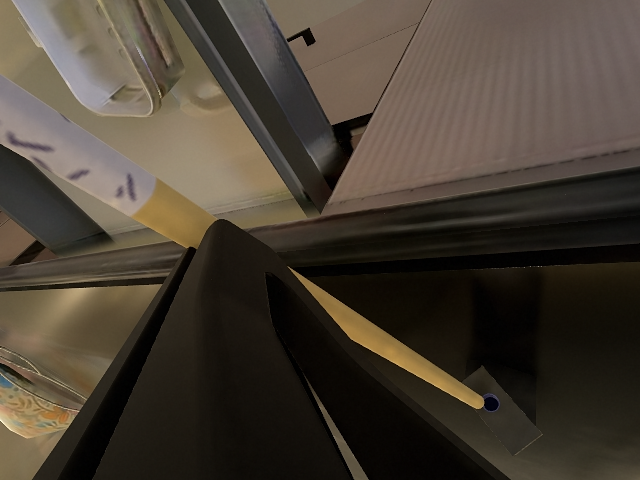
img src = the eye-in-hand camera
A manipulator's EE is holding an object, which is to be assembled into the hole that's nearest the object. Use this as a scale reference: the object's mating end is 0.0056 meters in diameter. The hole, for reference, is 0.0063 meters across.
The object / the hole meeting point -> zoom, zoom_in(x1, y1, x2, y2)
zoom_in(430, 340, 530, 440)
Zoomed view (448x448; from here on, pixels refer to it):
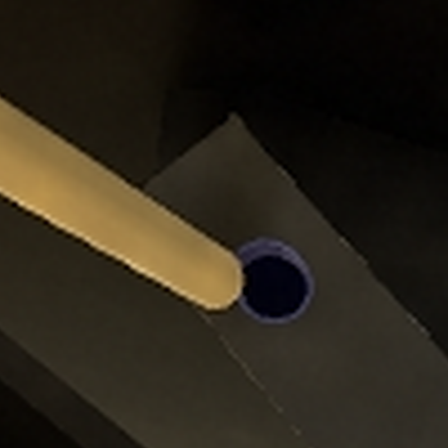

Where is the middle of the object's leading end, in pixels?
x=217, y=279

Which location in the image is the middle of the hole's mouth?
x=269, y=280

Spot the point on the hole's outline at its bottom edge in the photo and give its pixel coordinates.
x=276, y=319

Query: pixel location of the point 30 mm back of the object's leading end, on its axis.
x=75, y=192

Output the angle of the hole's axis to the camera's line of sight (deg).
2 degrees

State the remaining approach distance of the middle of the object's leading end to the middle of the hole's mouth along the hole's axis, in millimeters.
Unclear from nearly end-on: probably 0 to 17 mm. A look from the side would settle it.

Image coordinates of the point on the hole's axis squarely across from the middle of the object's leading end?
x=268, y=278

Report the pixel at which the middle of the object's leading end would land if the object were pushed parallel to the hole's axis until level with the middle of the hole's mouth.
x=219, y=281

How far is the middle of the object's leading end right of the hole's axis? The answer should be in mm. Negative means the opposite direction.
-4

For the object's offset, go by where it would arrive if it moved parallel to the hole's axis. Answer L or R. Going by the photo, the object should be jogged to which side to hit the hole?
R

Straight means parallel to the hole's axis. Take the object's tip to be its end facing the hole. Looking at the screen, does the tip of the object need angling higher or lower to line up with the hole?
Higher

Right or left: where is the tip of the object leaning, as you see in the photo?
right

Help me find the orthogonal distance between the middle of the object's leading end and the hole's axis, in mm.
4 mm
